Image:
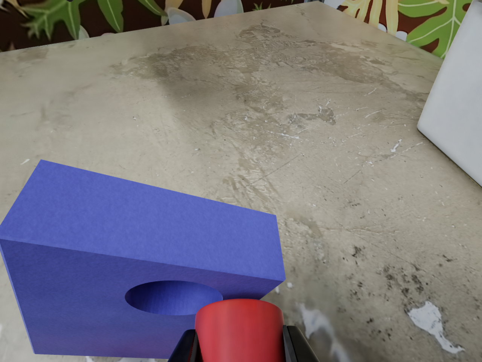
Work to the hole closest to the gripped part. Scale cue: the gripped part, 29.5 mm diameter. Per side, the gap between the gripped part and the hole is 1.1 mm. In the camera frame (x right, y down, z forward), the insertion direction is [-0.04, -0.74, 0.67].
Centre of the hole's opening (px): (175, 300)

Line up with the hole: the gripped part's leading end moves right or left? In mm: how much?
Left, 21.6 mm

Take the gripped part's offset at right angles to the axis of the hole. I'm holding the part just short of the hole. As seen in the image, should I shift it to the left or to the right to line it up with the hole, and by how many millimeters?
To the left, 21.6 mm
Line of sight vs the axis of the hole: 71°
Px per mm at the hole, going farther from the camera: 1.1

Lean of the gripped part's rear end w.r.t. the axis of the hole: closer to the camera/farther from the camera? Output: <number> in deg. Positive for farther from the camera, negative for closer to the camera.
-2

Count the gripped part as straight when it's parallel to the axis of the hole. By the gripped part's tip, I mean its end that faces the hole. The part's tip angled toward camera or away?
away
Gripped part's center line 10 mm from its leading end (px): (240, 348)

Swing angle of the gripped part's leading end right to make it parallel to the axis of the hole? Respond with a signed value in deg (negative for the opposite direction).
-1

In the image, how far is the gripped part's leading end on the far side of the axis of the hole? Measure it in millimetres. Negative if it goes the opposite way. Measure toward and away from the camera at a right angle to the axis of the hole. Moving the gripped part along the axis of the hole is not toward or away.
3.5
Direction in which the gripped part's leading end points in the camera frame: [-0.03, -0.72, 0.69]
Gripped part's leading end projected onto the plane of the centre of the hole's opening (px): (238, 302)
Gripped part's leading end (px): (239, 314)

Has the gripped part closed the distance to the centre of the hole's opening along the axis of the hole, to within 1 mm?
No
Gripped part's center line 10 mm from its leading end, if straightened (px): (240, 348)
